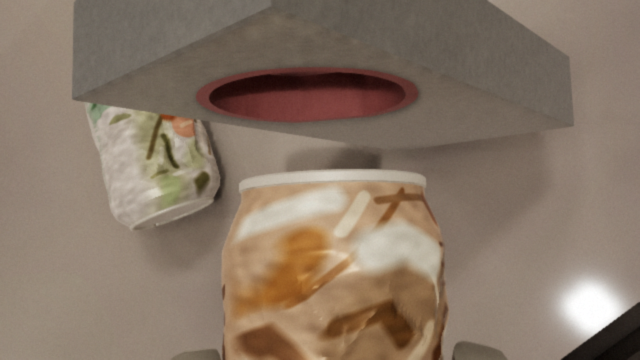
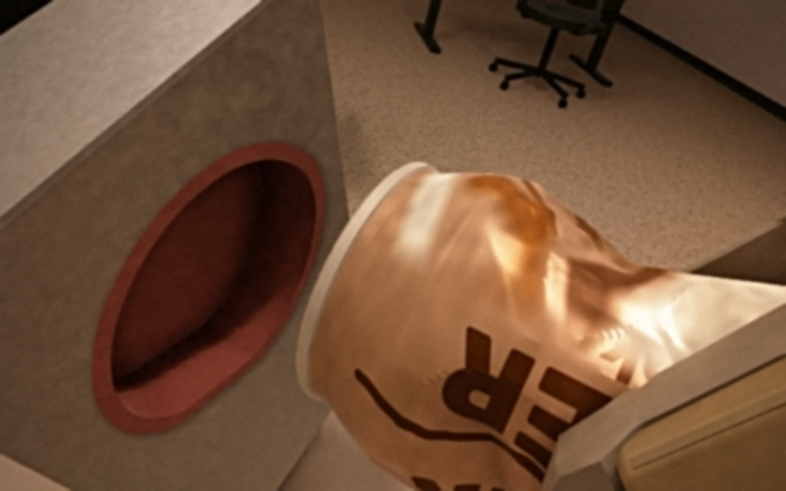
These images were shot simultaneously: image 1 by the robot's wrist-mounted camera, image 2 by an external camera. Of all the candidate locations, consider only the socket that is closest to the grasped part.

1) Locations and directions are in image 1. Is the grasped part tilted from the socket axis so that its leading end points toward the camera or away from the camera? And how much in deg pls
away, 1 degree
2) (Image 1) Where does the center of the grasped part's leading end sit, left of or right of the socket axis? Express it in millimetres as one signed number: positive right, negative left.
6.9
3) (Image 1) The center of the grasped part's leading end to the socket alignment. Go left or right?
left
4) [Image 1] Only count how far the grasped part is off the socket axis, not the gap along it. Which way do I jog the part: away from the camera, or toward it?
away
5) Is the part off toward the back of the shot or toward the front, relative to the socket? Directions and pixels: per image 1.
Toward the front
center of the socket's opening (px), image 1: (308, 100)
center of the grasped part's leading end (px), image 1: (332, 181)
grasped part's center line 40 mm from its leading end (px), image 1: (336, 318)
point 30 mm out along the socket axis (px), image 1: (310, 190)
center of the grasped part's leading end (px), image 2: (371, 279)
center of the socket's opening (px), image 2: (230, 290)
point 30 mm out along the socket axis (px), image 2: (338, 354)
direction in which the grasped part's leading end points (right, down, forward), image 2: [-0.86, -0.41, 0.32]
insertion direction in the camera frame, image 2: [-0.85, -0.43, 0.31]
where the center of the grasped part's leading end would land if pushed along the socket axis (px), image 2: (268, 224)
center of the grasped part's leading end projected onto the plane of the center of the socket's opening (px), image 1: (329, 87)
